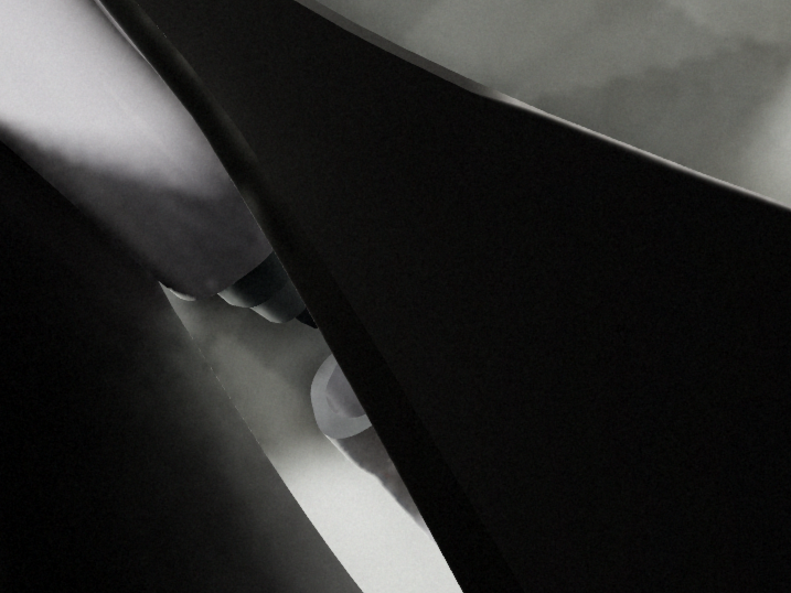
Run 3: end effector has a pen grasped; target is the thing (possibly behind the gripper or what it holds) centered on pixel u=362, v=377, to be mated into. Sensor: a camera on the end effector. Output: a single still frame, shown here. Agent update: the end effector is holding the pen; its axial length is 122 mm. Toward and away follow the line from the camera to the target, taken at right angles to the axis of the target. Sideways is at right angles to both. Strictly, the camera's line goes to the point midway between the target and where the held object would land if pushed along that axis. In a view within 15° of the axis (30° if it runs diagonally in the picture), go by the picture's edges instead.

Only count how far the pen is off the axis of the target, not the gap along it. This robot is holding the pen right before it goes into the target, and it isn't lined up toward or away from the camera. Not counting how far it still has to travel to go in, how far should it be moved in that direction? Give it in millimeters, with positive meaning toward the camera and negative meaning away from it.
+2.8 mm
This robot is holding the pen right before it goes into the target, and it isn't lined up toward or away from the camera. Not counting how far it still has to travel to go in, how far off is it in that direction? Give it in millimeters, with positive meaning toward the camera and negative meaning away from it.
-2.8 mm
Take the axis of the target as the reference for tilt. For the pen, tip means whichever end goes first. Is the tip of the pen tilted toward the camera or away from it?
away
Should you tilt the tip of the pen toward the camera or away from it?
toward
